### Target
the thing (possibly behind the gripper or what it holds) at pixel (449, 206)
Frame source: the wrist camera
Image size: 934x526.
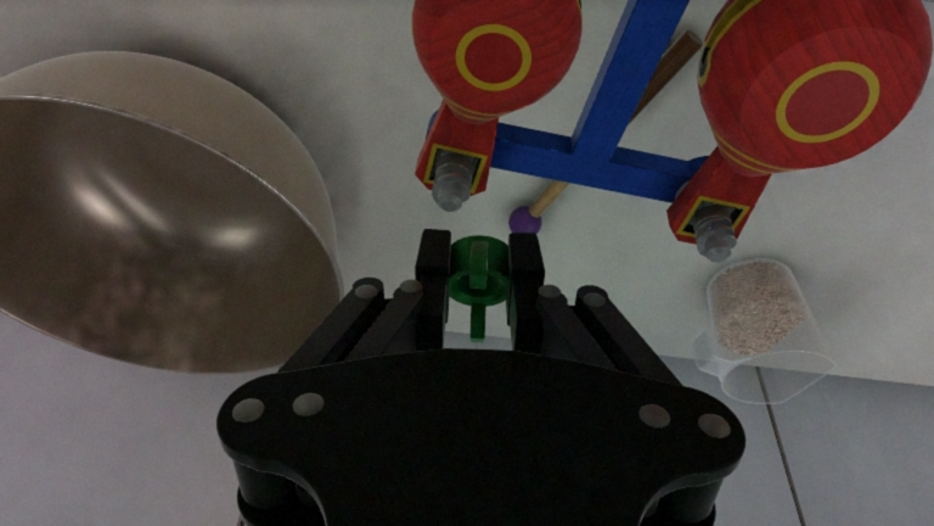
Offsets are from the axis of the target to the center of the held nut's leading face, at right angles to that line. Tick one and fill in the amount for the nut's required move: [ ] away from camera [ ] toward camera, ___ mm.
Toward camera, 4 mm

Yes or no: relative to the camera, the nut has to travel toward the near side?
Yes

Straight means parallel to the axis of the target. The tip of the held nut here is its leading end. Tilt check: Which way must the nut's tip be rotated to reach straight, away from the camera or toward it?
The tip must be rotated 4° away from the camera.

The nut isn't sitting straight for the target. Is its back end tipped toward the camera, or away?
Away

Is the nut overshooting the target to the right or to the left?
right
